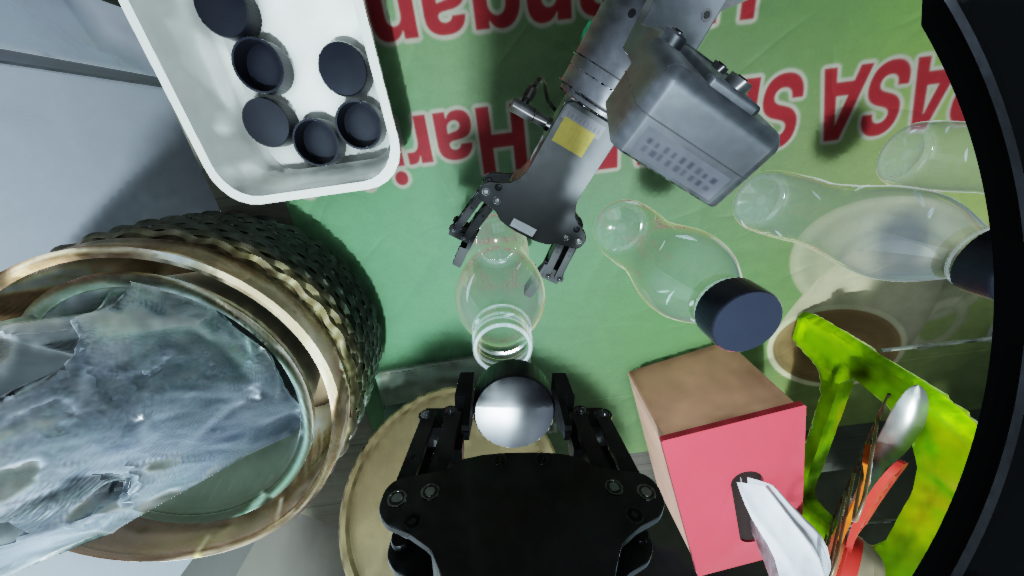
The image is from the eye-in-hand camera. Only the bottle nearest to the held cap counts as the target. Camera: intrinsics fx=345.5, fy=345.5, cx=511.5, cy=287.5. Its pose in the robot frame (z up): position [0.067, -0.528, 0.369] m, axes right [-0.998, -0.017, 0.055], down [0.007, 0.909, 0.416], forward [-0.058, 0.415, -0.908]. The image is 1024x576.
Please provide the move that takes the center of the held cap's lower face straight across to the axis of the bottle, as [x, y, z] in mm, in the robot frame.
[4.7, -16.8, 0.0]
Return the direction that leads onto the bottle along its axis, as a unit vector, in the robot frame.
[0.00, 0.00, -1.00]
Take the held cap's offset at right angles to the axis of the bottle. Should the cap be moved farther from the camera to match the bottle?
No
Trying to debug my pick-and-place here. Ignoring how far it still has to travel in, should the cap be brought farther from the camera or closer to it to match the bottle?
Closer
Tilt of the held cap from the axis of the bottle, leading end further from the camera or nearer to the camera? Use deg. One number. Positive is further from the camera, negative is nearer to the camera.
12
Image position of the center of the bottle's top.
(502, 349)
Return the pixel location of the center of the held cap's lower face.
(512, 394)
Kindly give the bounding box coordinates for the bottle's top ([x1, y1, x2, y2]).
[473, 324, 532, 373]
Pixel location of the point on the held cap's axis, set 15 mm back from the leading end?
(514, 409)
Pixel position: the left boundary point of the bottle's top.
(472, 352)
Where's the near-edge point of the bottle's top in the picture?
(501, 323)
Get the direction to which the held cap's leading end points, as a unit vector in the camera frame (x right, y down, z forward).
[-0.05, -0.21, 0.98]
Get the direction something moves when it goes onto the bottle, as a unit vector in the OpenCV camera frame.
[-0.06, -0.42, 0.91]
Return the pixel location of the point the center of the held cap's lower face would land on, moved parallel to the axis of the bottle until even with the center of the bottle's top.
(510, 374)
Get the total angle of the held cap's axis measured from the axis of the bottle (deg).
12°
